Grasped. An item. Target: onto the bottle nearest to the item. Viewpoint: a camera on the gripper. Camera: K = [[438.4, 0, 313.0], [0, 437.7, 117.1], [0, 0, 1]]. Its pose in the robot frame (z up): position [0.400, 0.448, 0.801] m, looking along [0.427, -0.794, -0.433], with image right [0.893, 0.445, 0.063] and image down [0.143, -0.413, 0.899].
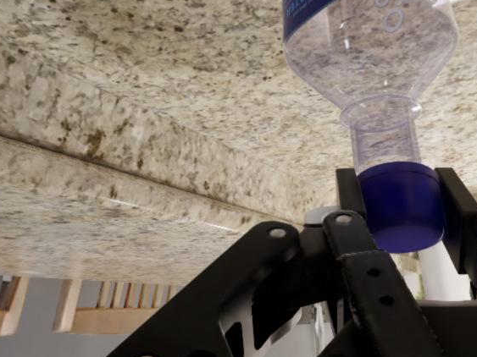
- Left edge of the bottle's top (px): (353, 169)
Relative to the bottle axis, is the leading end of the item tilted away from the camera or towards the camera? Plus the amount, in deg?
Away, 12°
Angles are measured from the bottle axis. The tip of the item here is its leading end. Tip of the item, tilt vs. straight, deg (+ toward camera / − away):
-12°
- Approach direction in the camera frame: [-0.06, -0.90, 0.43]
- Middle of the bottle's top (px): (387, 165)
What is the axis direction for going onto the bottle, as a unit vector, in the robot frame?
[0.00, 0.00, -1.00]
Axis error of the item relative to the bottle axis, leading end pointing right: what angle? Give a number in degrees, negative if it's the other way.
0
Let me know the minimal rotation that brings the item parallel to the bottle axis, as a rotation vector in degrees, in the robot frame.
[9, 8, 0]
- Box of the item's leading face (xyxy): [352, 160, 437, 201]
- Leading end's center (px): (394, 182)
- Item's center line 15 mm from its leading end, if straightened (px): (400, 223)
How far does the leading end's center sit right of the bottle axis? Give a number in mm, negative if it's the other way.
1.6
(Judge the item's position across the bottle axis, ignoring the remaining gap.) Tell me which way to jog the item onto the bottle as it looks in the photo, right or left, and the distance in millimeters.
Left, 1.6 millimeters
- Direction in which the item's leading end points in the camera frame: [-0.01, -0.80, 0.60]
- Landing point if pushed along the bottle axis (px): (392, 166)
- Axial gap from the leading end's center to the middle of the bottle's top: 6.4 mm
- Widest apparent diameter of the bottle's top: 68 px
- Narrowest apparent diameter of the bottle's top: 22 px
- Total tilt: 12°
